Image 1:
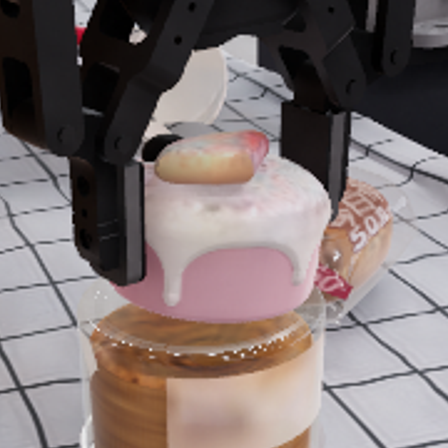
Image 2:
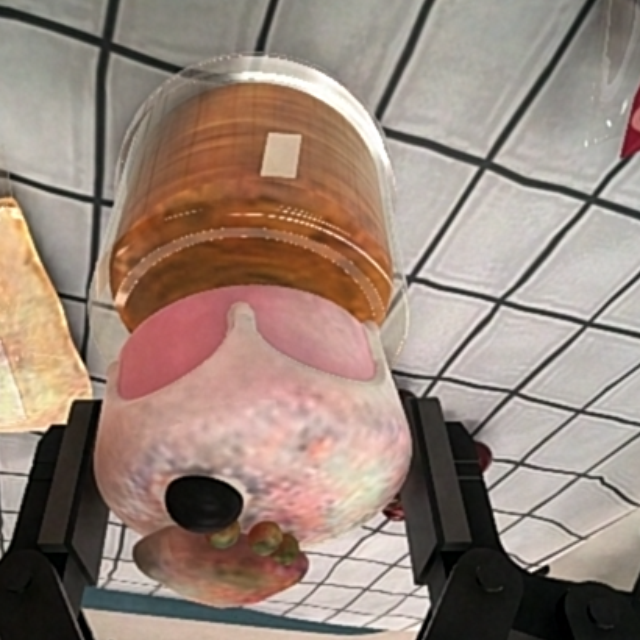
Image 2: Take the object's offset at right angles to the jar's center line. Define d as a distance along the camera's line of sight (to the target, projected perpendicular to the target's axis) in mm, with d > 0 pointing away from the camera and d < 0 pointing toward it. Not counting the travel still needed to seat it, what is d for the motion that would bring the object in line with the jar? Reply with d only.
-4.3

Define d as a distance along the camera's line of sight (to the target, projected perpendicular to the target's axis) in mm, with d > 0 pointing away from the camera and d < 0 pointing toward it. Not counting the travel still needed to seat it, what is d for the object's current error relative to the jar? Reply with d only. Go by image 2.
4.3

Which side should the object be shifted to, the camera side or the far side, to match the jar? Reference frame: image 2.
The camera side, 4.3 mm.

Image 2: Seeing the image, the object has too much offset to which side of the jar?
The right

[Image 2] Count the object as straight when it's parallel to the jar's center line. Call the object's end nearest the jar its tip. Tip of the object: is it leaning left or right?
Left.
